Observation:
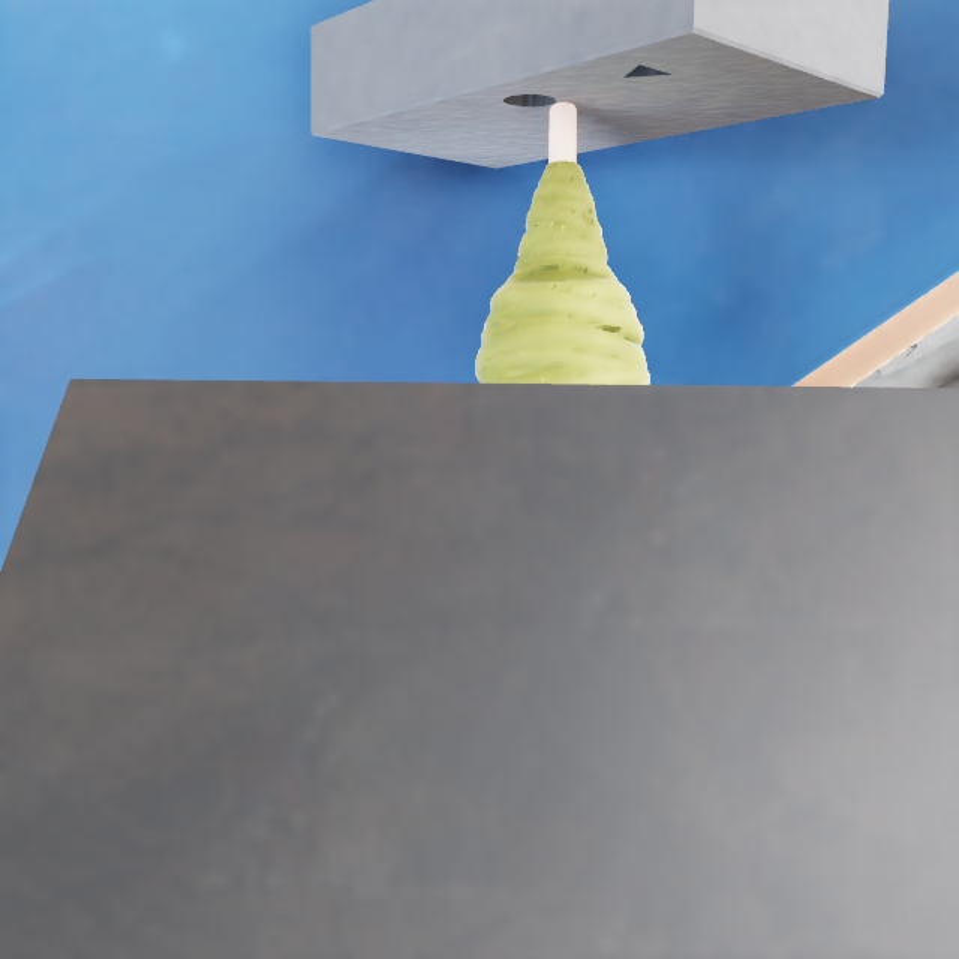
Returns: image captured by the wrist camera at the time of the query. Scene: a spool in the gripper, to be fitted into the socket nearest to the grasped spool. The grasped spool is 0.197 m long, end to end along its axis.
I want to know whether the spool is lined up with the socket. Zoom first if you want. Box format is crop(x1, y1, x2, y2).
crop(410, 50, 650, 290)
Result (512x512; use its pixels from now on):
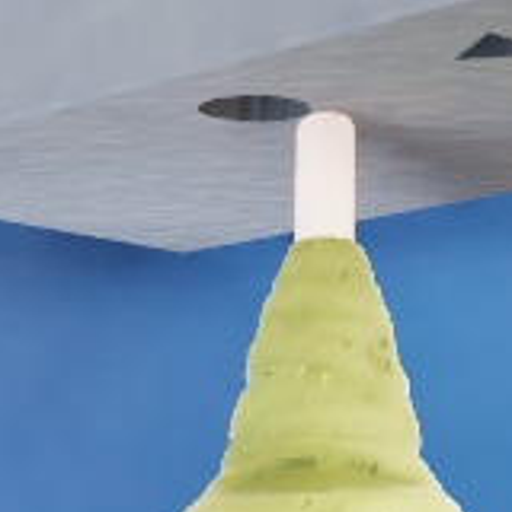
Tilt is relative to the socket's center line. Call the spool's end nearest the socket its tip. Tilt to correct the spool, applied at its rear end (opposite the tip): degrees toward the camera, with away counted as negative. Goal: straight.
-10.3°
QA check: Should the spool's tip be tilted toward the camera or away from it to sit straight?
The tip should be tilted 10.3° toward the camera.
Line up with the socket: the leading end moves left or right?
Left
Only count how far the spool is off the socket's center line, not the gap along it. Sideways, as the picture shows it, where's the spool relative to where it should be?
Too far right
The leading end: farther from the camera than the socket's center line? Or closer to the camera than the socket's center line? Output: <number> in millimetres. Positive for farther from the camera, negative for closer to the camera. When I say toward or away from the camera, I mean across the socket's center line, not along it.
+1.7
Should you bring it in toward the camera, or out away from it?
In toward the camera
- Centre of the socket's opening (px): (254, 108)
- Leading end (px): (325, 121)
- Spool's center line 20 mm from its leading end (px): (322, 380)
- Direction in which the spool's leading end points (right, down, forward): [0.02, -1.00, 0.07]
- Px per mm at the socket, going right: 13.4
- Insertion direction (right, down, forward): [0.02, -0.99, -0.11]
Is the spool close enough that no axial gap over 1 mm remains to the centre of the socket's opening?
Yes
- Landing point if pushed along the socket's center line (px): (325, 114)
